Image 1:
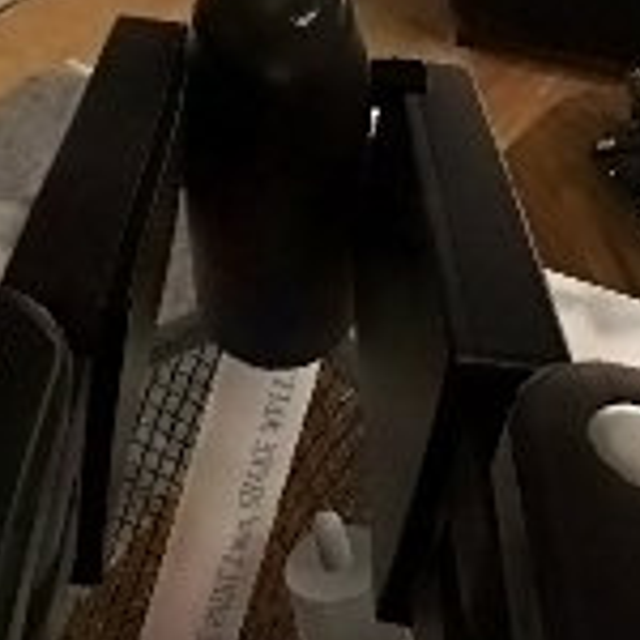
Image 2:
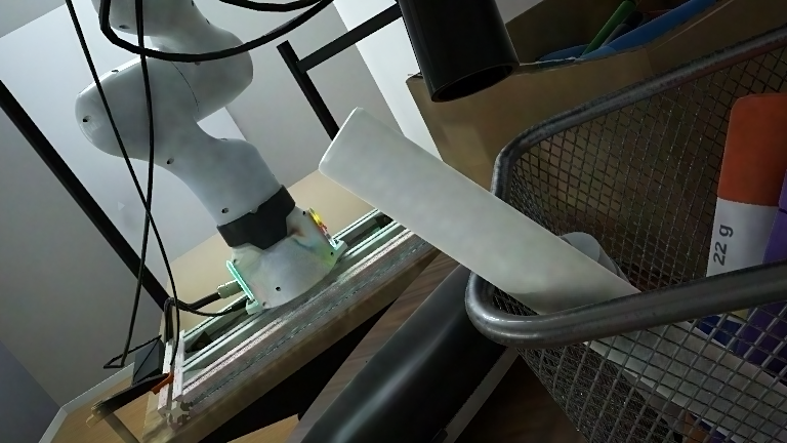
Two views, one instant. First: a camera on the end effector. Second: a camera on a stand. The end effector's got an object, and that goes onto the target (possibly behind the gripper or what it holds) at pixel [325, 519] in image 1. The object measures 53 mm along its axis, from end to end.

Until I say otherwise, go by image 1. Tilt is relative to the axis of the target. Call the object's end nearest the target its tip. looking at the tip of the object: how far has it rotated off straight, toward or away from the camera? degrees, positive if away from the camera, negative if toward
+24°
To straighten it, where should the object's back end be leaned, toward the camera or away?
It should be leaned away from the camera.
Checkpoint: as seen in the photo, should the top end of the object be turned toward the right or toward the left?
left
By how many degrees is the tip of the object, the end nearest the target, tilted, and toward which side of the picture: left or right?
6° to the left
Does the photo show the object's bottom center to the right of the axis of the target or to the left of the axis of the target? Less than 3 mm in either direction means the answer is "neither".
neither
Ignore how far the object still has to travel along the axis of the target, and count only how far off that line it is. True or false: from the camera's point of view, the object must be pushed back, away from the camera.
False
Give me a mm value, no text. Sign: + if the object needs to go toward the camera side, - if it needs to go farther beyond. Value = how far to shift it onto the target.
1.6
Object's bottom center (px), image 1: [277, 290]
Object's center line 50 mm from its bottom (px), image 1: [275, 10]
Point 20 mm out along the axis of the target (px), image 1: [295, 419]
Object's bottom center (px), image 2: [475, 83]
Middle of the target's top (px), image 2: [556, 238]
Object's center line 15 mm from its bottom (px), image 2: [449, 13]
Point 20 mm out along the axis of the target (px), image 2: [523, 161]
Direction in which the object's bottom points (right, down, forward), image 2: [0.33, 0.94, -0.04]
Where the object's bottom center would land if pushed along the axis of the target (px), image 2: [546, 244]
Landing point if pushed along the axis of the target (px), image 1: [337, 504]
